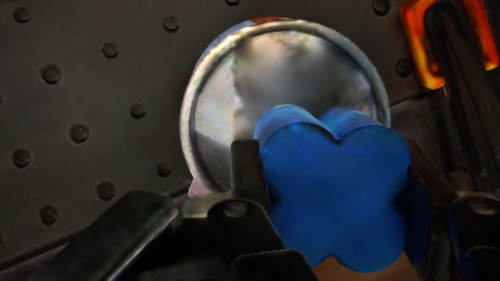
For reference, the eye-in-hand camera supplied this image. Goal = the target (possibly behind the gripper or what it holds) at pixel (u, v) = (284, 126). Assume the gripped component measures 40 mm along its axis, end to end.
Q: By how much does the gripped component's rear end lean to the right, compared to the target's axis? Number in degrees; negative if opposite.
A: -1.4

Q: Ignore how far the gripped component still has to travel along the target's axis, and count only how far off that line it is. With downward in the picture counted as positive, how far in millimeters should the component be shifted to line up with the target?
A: -11.4 mm

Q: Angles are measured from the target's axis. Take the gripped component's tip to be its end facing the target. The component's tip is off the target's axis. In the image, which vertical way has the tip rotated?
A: Down

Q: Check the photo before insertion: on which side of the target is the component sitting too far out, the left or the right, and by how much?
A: The right, 8.4 mm

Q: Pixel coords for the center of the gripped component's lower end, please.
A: (313, 165)

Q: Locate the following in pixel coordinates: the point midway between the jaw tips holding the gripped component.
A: (320, 170)

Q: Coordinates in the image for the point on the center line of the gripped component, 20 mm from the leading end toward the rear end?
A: (322, 180)

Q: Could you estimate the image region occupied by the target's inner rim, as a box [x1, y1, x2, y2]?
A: [190, 31, 378, 216]

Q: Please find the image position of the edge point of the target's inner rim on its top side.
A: (286, 31)

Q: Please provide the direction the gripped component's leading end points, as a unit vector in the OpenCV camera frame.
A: [0.01, -0.13, 0.99]

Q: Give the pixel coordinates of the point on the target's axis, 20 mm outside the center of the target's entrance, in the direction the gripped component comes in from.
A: (293, 140)

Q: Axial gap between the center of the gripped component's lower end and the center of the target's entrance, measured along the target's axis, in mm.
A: Can't tell exactly when looking along the axis: roughly 0 to 19 mm. A side view would help.

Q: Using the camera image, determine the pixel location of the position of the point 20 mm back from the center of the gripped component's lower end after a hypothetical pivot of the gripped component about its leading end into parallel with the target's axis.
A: (324, 184)

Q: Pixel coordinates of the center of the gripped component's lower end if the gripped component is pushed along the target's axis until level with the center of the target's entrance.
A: (311, 162)
